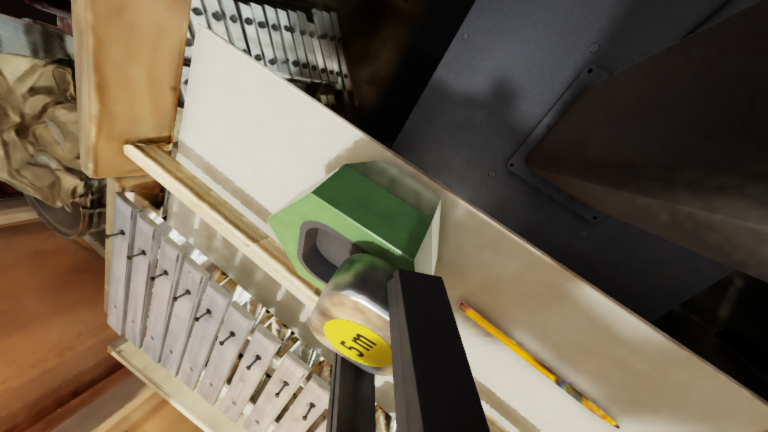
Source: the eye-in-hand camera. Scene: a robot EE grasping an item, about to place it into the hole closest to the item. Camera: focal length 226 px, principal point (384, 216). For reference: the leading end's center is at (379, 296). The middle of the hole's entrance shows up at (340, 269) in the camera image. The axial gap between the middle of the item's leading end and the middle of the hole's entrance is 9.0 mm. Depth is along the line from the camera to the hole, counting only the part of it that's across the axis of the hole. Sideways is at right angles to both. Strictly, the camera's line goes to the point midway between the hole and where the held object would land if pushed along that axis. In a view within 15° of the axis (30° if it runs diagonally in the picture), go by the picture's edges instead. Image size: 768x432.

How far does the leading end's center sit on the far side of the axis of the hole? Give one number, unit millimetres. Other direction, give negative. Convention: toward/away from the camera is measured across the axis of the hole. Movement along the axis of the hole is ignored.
-18

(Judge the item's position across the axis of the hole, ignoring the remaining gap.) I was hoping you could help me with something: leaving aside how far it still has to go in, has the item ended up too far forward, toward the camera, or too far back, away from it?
forward

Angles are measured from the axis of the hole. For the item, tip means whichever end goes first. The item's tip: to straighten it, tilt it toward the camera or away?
Toward, by 10°.

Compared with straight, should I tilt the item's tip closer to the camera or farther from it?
Closer to the camera.

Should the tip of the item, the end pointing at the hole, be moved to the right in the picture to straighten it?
Yes

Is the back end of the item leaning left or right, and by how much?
Right, 2°
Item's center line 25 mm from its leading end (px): (361, 337)
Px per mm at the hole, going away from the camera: 0.7
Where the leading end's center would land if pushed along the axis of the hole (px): (385, 284)
